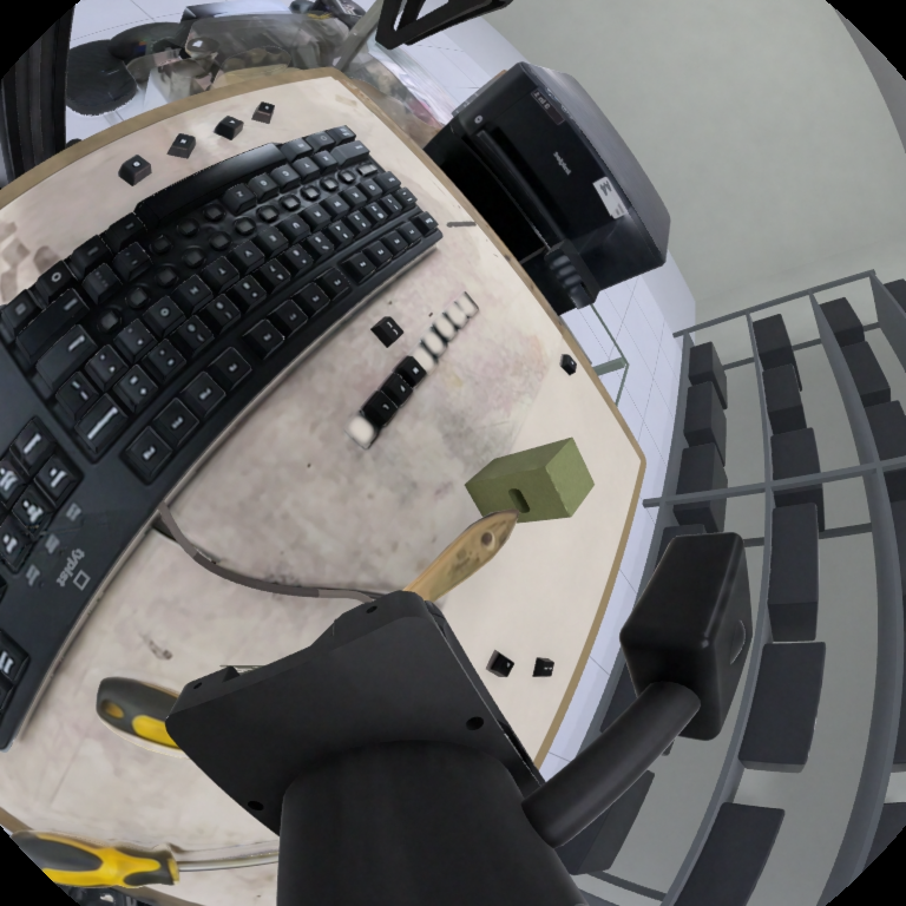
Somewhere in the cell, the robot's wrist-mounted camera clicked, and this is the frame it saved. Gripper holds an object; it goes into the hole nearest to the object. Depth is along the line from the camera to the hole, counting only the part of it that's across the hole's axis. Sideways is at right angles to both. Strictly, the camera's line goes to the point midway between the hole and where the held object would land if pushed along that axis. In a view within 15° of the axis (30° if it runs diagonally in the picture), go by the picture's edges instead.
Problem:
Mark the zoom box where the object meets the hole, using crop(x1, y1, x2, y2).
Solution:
crop(460, 450, 580, 570)
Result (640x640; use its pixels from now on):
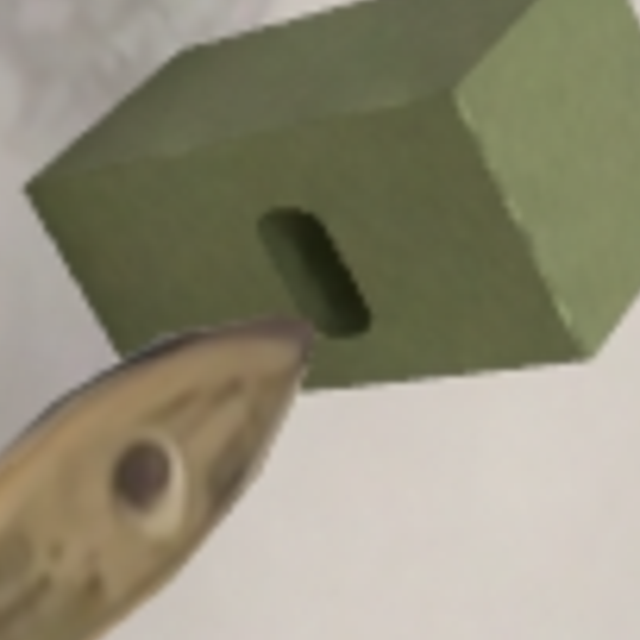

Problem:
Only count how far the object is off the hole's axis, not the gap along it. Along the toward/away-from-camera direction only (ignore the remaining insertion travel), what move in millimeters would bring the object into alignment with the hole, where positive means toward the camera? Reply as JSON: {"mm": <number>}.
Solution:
{"mm": -5.6}

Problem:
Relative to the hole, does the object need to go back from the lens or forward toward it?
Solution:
Back from the lens, 5.6 mm.

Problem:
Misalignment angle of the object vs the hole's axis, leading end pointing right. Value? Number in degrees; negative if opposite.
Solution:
+3

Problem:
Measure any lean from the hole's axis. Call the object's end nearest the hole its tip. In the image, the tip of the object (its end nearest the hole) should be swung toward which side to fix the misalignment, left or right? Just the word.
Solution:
left

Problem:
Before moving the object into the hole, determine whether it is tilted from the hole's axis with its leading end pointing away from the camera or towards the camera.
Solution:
Away

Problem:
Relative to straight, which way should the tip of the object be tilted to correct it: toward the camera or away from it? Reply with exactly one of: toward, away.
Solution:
toward
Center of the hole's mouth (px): (314, 273)
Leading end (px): (300, 327)
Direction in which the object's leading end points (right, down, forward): [0.65, -0.41, 0.64]
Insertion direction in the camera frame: [0.62, -0.48, 0.62]
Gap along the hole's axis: 12.1 mm
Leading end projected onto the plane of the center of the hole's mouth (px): (354, 268)
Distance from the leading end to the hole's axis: 6.4 mm
